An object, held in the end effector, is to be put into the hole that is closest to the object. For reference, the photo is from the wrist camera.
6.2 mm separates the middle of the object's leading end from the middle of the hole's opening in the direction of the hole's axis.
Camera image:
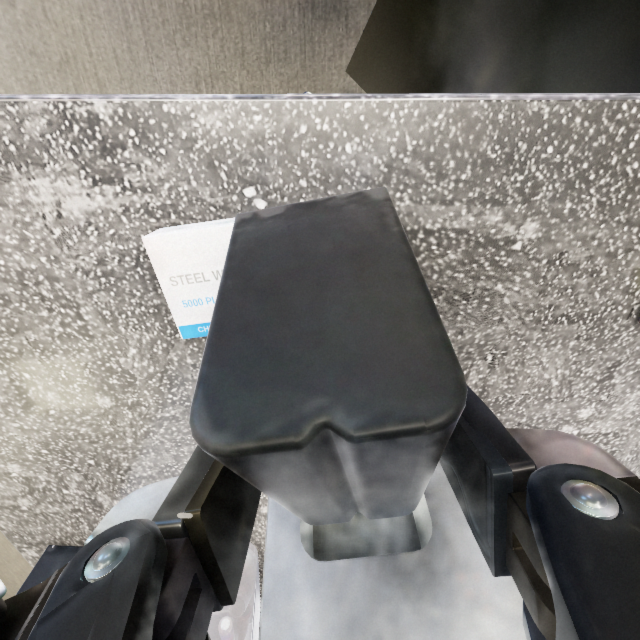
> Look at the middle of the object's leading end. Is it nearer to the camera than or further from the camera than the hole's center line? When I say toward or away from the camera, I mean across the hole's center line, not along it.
Further
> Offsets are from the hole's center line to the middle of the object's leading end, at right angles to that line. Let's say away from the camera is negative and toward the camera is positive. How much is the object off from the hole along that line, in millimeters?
-7.2 mm
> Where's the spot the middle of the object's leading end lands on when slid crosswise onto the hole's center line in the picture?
(354, 444)
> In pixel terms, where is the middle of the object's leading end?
(348, 424)
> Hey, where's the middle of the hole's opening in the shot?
(354, 452)
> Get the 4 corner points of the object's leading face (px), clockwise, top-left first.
(295, 362), (386, 350), (426, 516), (296, 528)
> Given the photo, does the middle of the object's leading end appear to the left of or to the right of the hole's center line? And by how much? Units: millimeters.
1.3 mm left
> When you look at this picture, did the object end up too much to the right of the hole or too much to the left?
left
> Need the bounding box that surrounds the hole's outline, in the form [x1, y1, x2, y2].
[299, 377, 440, 563]
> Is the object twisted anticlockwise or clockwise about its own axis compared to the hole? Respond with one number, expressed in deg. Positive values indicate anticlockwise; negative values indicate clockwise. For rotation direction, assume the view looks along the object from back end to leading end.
-1
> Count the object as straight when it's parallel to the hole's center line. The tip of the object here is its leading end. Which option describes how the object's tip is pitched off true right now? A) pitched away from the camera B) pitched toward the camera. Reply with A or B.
A
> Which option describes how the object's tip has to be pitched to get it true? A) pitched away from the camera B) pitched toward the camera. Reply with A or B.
B
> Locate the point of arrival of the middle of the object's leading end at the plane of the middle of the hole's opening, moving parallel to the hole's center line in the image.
(349, 433)
